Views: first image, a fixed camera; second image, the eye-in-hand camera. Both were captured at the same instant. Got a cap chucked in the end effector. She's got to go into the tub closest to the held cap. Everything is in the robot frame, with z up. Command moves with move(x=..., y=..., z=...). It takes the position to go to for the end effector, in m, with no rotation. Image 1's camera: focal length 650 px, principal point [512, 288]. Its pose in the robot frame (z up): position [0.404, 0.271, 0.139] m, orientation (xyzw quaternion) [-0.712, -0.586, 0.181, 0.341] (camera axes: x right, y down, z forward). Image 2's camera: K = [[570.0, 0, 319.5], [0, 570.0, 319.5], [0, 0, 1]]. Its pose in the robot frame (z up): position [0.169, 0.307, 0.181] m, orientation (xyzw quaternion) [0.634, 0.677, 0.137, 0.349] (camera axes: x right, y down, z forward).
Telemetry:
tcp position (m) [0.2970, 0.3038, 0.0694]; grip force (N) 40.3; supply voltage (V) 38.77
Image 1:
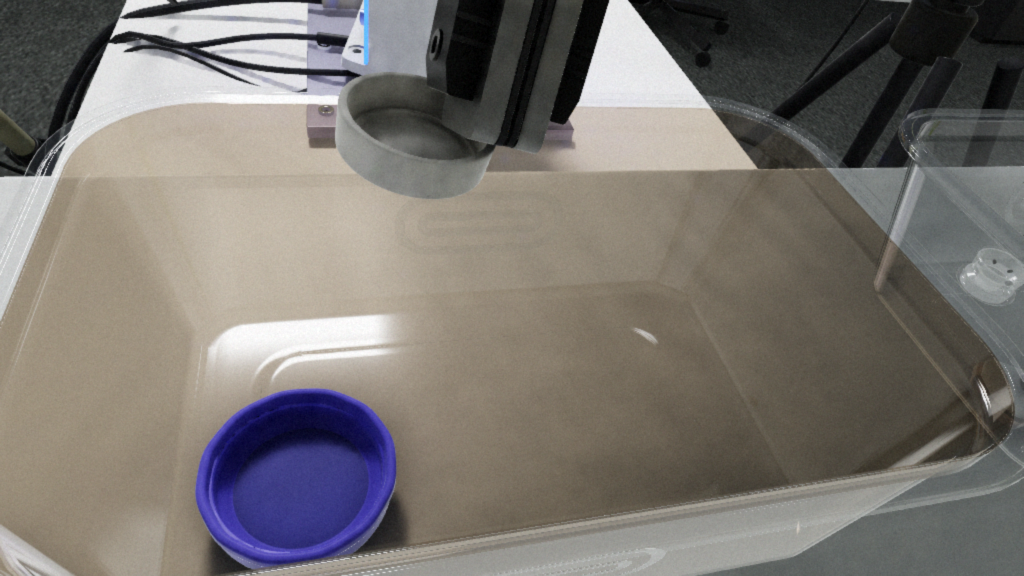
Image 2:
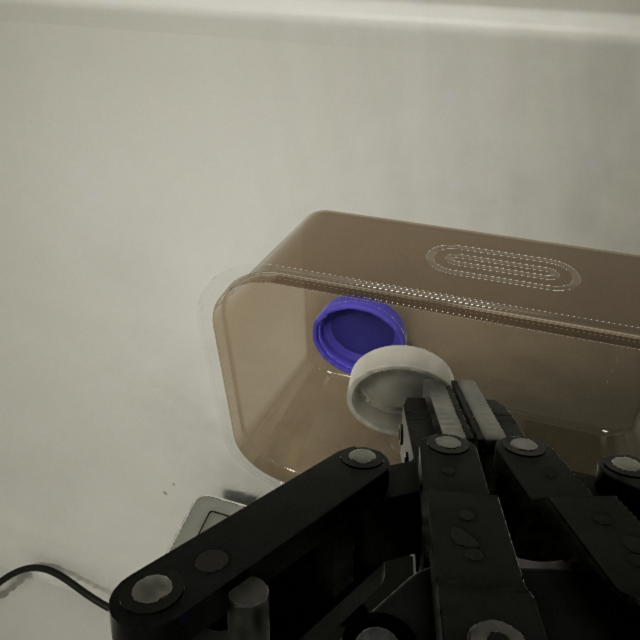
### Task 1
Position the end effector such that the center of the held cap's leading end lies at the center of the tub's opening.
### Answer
move(x=0.3241, y=0.3211, z=0.0661)
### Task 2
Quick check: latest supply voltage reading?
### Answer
38.77 V
